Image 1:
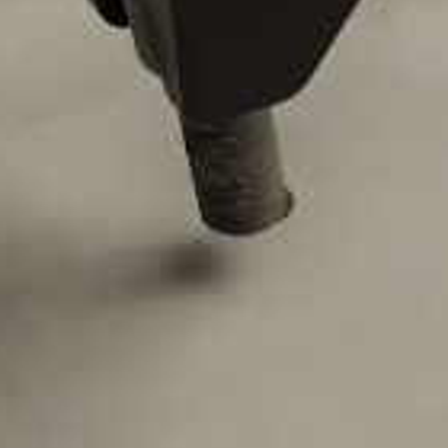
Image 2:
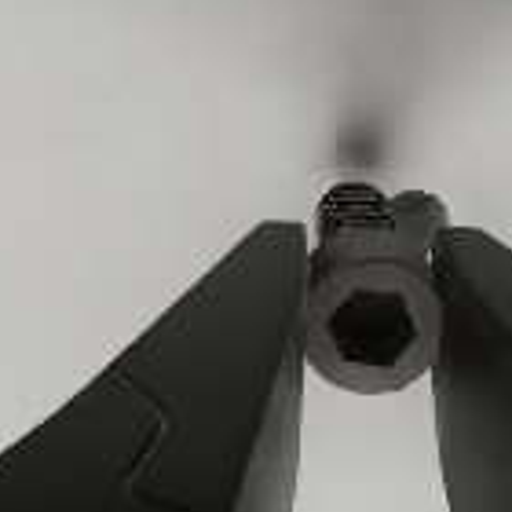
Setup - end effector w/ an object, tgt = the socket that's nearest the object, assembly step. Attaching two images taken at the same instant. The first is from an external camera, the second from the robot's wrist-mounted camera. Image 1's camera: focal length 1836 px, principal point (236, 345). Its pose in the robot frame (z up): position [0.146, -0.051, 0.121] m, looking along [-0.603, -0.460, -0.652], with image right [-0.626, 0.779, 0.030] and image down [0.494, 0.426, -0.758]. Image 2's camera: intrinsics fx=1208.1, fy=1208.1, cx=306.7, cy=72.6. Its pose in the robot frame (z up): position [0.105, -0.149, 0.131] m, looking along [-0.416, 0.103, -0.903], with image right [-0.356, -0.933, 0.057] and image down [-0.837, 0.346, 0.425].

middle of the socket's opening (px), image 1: (247, 200)
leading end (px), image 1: (243, 208)
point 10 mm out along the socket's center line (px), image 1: (251, 114)
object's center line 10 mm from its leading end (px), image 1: (228, 128)
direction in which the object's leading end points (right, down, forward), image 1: [0.14, 0.65, 0.74]
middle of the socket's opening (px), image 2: (411, 225)
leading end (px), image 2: (352, 216)
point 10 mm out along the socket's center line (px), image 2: (424, 276)
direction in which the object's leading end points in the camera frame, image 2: [-0.02, -0.22, 0.98]
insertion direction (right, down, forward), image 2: [-0.06, -0.42, 0.90]
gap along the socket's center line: 5.5 mm
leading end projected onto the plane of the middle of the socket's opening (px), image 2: (348, 190)
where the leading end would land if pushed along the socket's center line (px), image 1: (241, 254)

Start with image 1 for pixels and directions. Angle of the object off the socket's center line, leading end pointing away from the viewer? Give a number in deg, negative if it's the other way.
8

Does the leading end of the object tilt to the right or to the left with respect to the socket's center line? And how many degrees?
right, 10°

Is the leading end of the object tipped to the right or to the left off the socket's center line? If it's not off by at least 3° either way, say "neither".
right

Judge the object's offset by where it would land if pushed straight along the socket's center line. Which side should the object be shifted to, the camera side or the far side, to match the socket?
The far side, 8.8 mm.

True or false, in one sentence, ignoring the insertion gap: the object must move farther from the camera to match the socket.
True, it must move farther from the camera.

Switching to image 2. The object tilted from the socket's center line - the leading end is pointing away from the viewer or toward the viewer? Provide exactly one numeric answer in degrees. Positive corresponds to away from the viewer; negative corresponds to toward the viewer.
13

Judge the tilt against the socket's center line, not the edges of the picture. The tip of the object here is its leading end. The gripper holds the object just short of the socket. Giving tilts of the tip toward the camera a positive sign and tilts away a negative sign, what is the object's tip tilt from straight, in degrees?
-13°
